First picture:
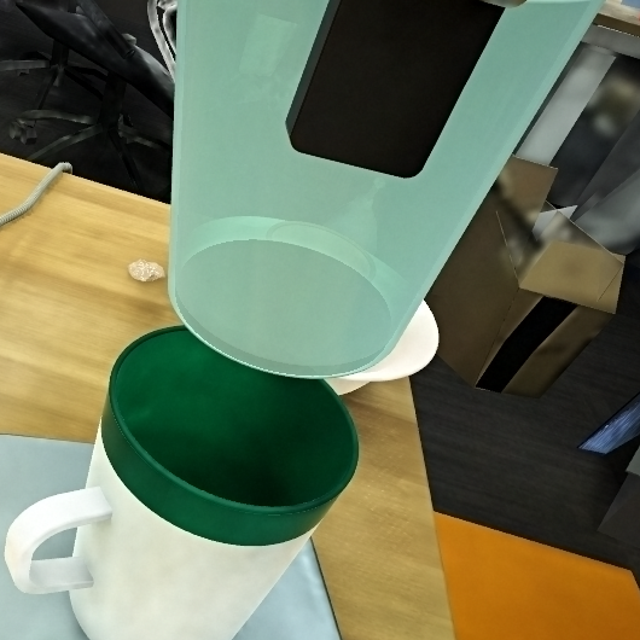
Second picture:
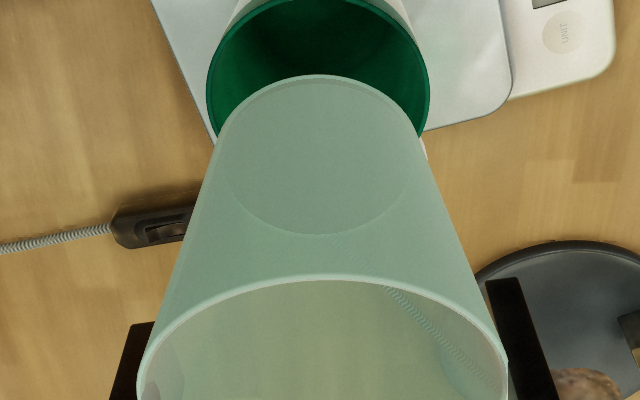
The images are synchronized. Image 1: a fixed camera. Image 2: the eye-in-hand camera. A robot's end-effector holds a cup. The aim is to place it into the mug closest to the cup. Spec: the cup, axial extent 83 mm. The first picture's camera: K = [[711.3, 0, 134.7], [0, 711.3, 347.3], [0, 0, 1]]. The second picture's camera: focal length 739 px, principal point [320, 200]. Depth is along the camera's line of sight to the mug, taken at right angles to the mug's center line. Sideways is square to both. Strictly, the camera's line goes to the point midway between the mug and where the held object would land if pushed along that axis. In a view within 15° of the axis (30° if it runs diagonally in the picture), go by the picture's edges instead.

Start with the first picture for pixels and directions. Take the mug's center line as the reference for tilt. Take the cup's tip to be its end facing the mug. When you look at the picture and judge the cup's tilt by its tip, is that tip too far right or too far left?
The tip is too far right.
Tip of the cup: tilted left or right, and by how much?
Right by 7°
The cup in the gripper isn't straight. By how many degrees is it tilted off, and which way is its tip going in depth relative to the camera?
3°, tip away from the camera
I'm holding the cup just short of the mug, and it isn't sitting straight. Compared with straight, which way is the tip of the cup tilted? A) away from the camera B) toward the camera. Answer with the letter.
A
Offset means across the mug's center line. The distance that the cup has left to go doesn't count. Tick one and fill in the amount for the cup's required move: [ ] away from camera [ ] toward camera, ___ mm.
Away from camera, 0.6 mm
